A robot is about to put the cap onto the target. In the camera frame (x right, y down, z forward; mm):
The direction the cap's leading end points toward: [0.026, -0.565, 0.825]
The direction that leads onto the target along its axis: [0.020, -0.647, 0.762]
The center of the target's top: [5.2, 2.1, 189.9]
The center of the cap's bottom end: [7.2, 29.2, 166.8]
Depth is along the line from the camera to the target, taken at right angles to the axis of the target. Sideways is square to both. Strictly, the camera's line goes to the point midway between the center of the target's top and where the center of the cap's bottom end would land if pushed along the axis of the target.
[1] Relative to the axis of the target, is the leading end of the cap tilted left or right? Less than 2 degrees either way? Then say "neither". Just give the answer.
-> neither
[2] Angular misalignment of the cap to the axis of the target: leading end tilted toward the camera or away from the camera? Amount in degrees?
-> away, 6 degrees
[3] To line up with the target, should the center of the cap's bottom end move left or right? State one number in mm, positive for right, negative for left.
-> -2.6
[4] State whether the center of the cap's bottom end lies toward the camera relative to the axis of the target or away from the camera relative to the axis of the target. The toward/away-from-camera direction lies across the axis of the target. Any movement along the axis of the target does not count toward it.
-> away
